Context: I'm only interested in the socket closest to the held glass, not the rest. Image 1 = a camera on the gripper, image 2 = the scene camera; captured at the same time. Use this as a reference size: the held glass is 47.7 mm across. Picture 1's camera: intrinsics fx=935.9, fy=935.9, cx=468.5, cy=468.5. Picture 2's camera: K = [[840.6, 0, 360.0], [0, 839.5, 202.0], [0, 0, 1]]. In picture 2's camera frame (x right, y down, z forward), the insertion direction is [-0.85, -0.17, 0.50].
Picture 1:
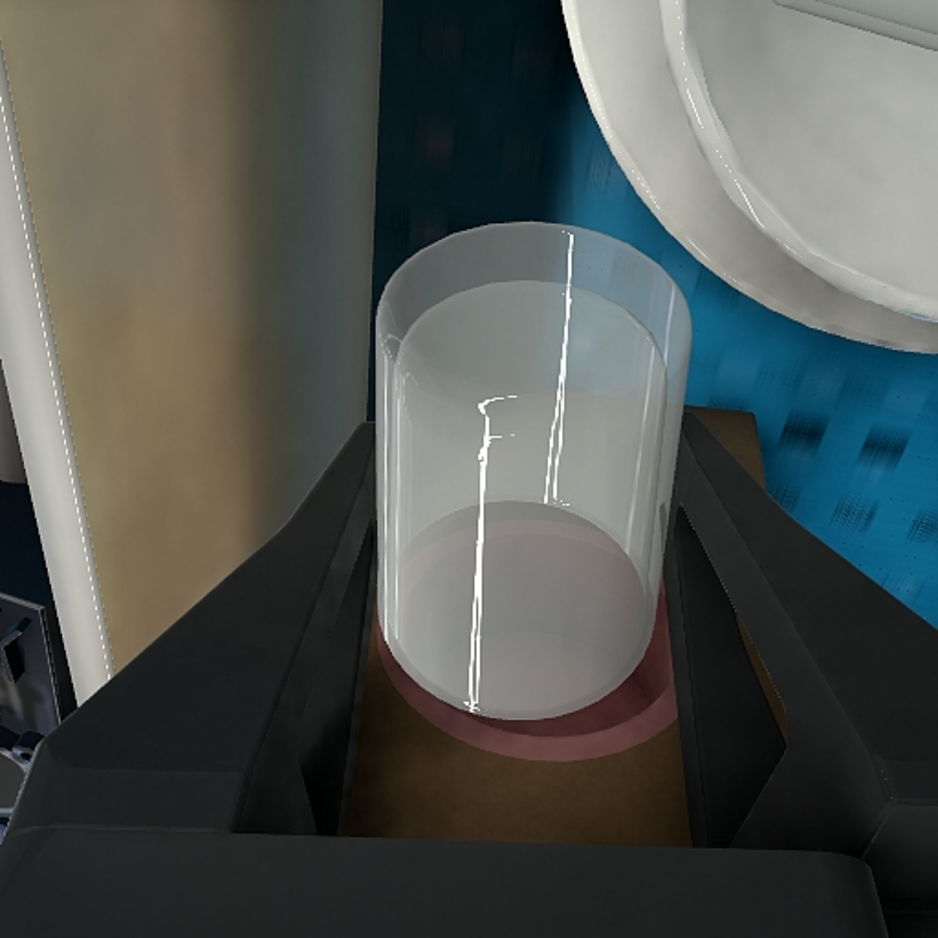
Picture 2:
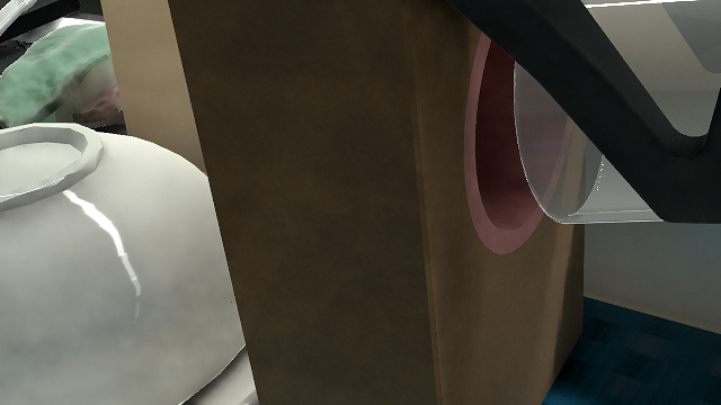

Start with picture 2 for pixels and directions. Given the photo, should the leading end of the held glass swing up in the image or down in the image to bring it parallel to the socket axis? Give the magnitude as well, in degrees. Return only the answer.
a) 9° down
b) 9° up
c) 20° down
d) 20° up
b
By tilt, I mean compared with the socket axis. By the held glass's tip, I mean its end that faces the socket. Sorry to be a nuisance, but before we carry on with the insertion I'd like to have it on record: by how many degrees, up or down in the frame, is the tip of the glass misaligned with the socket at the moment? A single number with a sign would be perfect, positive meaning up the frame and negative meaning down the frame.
-9°
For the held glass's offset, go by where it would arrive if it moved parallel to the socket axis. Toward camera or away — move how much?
4 mm toward the camera.
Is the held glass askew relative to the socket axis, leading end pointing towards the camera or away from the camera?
Away
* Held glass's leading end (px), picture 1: [515, 597]
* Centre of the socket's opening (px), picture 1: [540, 623]
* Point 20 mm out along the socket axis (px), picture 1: [549, 536]
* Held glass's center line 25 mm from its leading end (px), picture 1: [522, 501]
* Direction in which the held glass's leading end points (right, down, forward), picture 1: [0.00, 0.69, 0.72]
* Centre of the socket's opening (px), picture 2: [529, 105]
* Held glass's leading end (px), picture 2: [565, 99]
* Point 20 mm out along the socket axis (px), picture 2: [635, 117]
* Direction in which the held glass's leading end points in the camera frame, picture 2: [-0.81, -0.02, 0.58]
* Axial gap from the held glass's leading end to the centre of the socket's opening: 5 mm
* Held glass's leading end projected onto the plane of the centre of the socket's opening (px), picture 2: [538, 96]
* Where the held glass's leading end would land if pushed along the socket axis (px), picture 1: [514, 619]
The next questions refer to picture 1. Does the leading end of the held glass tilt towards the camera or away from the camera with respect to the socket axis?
Away
